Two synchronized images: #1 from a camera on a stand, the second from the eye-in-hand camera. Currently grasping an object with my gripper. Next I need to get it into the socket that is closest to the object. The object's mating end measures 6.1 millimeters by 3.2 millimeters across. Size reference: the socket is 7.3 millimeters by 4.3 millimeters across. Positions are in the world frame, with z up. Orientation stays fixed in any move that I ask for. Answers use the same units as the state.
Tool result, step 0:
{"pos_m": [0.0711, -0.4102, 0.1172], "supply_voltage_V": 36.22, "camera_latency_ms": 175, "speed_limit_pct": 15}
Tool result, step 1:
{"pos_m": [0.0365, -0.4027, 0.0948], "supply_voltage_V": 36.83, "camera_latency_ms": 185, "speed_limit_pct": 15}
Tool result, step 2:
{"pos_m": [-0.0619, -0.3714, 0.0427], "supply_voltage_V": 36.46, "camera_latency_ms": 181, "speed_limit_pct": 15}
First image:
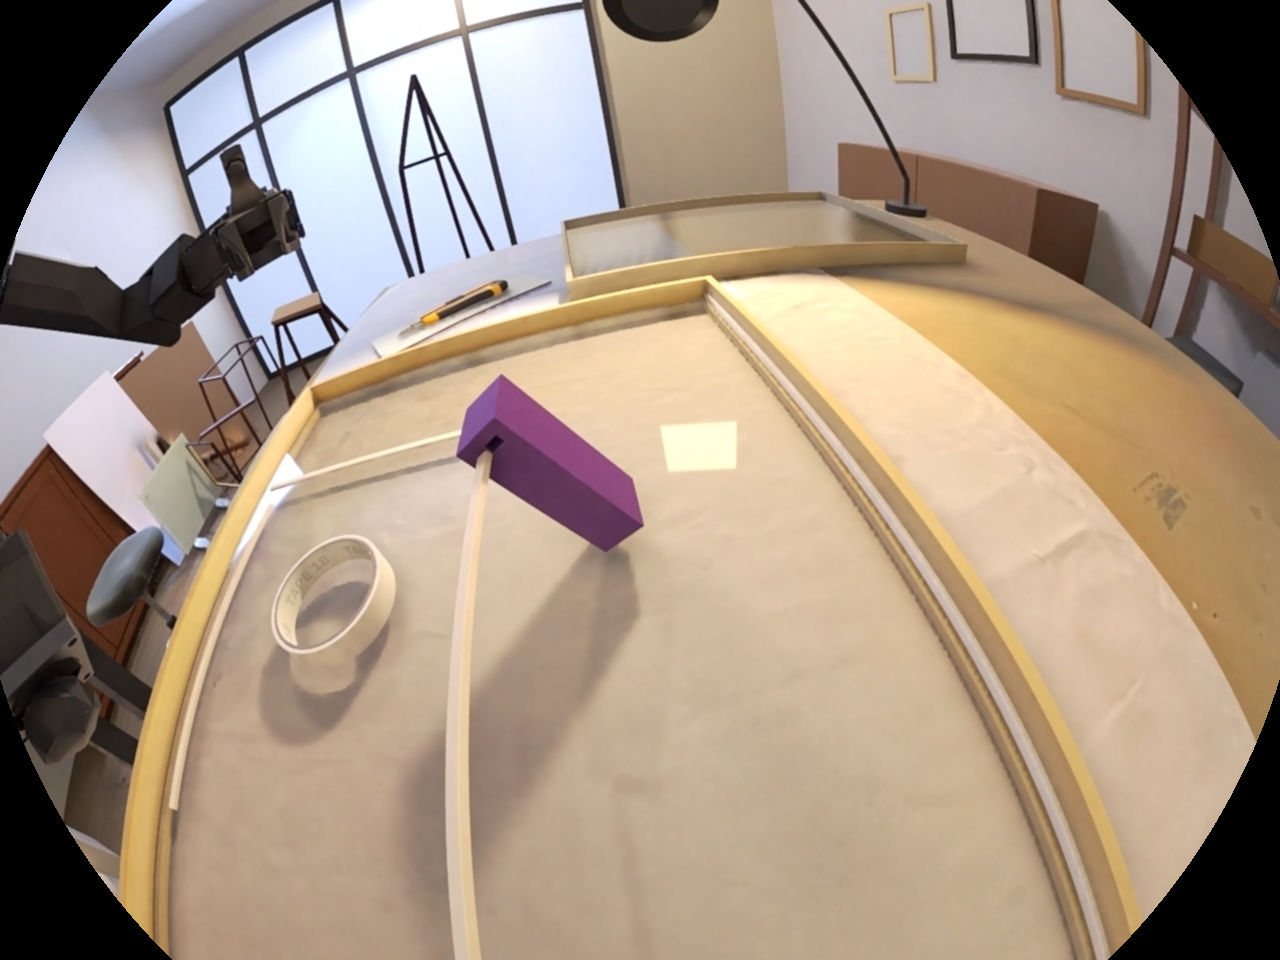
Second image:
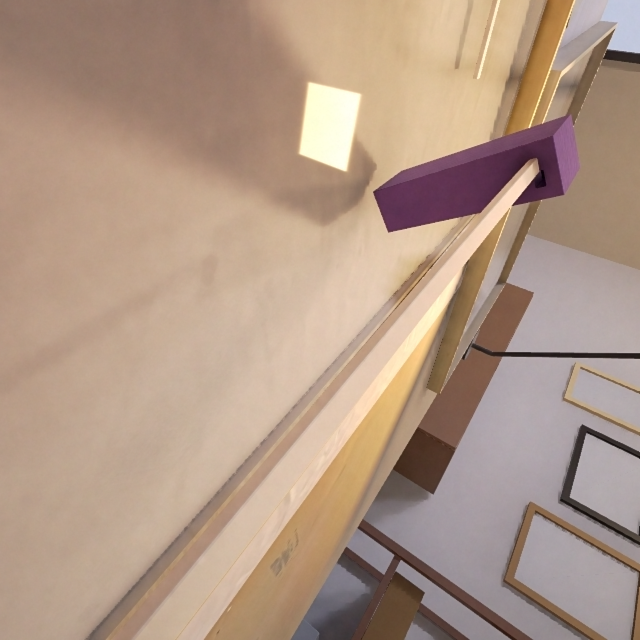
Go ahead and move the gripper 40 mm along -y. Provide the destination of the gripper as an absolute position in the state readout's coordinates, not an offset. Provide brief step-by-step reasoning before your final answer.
Now at [-0.0619, -0.3714, 0.0427]
Move by [0.0000, -0.0400, 0.0000]
x: -0.0619 + 0.0000 = -0.0619
y: -0.3714 - 0.0400 = -0.4114
z: 0.0427 + 0.0000 = 0.0427
Final answer: [-0.0619, -0.4114, 0.0427]
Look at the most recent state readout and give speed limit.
15%
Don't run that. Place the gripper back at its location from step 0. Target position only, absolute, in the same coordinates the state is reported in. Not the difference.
[0.0711, -0.4102, 0.1172]
